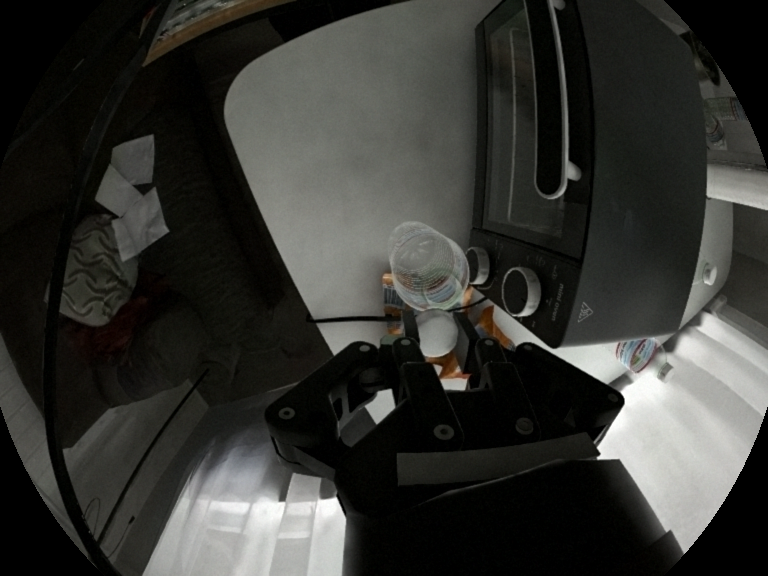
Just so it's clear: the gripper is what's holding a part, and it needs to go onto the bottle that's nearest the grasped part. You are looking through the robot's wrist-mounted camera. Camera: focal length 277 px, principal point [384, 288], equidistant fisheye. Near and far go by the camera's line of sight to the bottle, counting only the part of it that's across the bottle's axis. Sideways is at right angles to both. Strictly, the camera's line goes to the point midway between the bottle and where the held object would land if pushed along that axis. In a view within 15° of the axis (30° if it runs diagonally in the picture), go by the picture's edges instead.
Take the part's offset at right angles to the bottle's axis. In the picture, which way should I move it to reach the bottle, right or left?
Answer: right
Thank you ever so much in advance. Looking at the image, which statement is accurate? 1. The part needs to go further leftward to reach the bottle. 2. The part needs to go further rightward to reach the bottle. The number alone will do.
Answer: 2
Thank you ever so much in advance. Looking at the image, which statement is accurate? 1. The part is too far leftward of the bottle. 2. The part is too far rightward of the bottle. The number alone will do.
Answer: 1
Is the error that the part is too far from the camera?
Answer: Yes
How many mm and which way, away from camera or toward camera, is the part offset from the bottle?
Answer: 9.2 mm away from the camera.
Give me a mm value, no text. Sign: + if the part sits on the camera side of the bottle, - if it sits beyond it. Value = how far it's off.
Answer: -9.2
